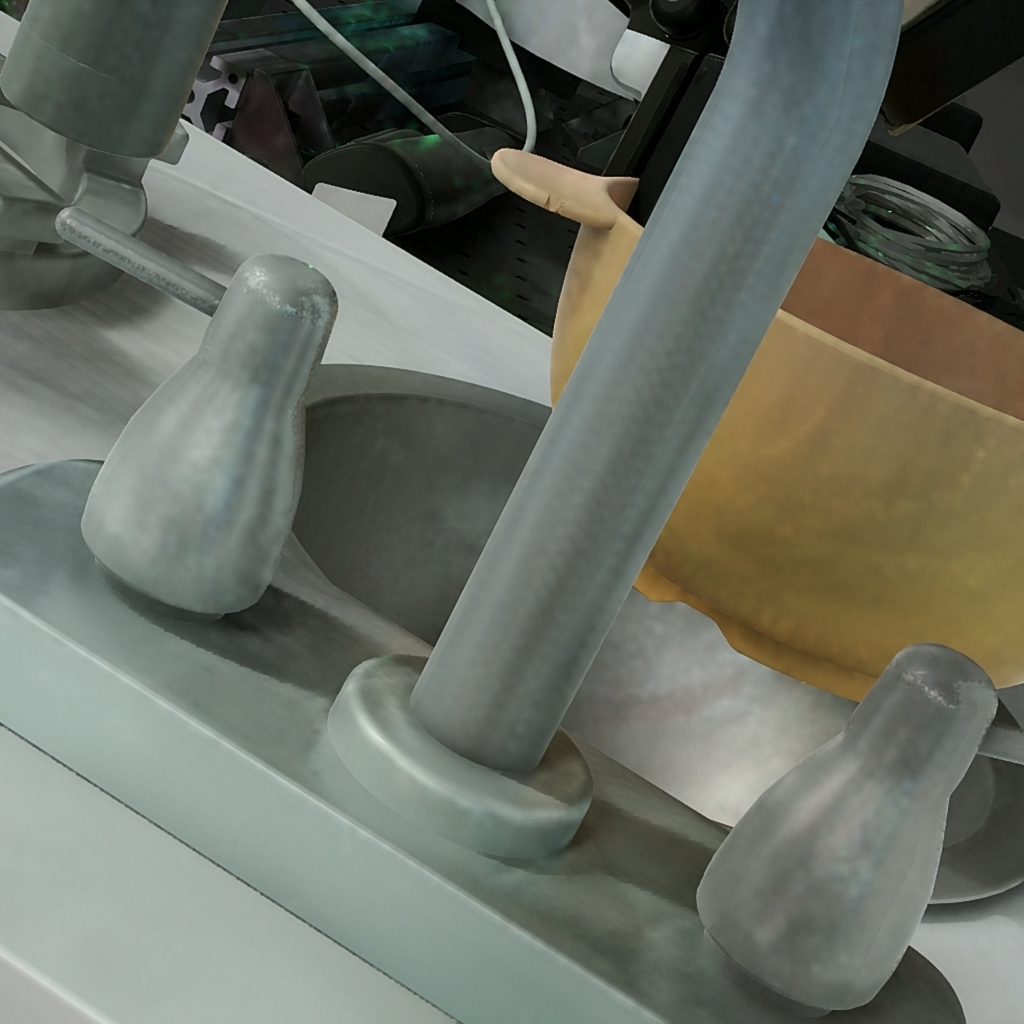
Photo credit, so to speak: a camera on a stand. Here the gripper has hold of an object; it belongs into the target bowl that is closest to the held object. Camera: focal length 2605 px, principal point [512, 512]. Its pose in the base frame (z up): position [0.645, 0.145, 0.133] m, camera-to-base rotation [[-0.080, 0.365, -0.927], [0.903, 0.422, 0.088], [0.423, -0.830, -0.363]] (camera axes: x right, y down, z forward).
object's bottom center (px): [774, 610]
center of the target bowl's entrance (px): [640, 605]
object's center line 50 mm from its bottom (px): [896, 359]
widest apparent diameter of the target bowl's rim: 800 px
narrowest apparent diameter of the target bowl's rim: 298 px
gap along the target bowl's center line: 11 mm
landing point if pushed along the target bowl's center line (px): [746, 658]
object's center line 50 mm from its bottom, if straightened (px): [908, 371]
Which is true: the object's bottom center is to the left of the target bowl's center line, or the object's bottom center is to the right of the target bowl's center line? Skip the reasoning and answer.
right
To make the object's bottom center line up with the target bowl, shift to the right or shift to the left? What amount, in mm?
left, 21 mm
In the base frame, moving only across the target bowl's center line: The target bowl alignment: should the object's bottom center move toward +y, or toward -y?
-y
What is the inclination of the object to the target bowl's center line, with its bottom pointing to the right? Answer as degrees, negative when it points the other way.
+3
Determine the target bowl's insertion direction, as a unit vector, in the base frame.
[0.00, 0.00, -1.00]
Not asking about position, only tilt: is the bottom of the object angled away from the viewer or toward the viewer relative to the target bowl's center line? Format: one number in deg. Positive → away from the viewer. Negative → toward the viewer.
-6
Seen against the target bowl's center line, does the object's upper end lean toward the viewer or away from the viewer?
away
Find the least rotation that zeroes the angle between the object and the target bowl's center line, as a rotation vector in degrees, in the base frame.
[-2, 6, 0]
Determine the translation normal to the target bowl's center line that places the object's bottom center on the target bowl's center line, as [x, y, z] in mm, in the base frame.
[-1.7, -21.3, 0.0]
